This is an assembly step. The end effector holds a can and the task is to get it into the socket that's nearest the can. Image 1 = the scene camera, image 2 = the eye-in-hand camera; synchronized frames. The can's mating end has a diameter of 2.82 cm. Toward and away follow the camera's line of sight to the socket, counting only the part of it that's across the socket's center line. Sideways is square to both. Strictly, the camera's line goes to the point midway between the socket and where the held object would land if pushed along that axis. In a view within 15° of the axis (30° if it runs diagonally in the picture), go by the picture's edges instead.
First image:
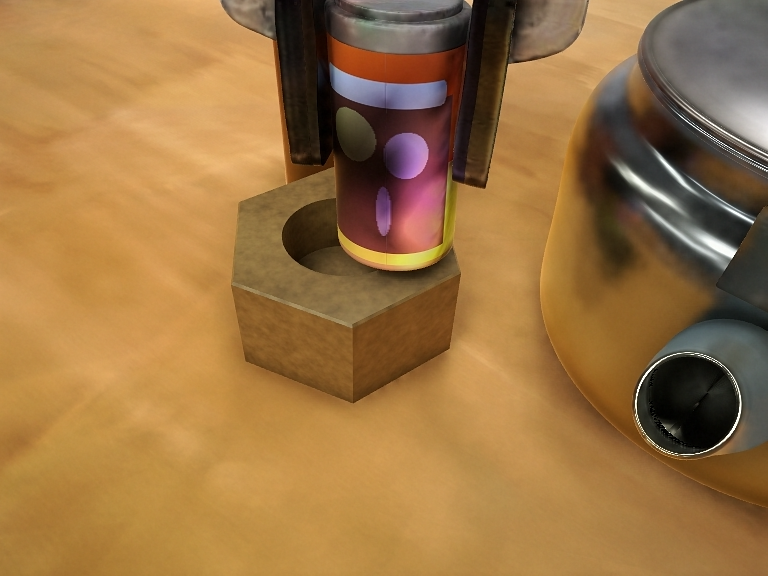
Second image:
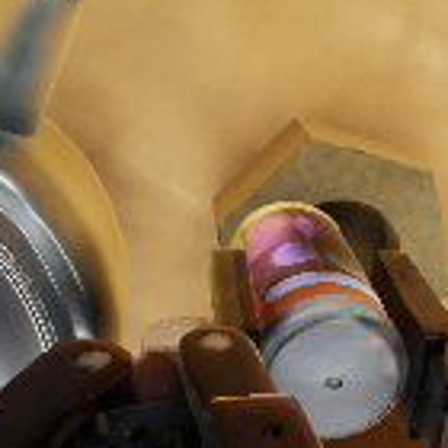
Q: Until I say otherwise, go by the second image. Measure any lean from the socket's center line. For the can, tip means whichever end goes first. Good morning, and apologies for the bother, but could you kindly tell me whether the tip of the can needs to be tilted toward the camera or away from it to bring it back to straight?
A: Away
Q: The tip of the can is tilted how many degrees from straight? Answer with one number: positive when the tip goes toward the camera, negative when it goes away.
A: +5°
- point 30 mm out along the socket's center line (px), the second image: [364, 308]
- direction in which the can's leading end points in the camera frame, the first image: [-0.04, 0.78, 0.63]
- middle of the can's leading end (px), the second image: [286, 254]
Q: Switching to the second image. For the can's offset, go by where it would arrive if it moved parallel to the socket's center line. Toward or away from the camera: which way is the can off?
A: Toward the camera
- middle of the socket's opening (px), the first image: [344, 234]
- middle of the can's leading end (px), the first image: [395, 240]
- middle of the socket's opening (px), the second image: [339, 260]
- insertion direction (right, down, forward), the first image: [-0.03, 0.71, 0.70]
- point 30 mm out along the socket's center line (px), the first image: [342, 126]
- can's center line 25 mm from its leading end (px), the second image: [301, 303]
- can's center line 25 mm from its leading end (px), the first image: [400, 145]
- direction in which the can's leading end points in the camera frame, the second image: [0.02, -0.44, 0.90]
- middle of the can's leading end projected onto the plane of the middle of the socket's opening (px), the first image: [394, 246]
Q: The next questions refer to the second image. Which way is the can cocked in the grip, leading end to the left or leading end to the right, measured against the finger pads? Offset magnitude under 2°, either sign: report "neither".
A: neither
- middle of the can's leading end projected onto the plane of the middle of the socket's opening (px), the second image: [285, 251]
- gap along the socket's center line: 0.21 cm
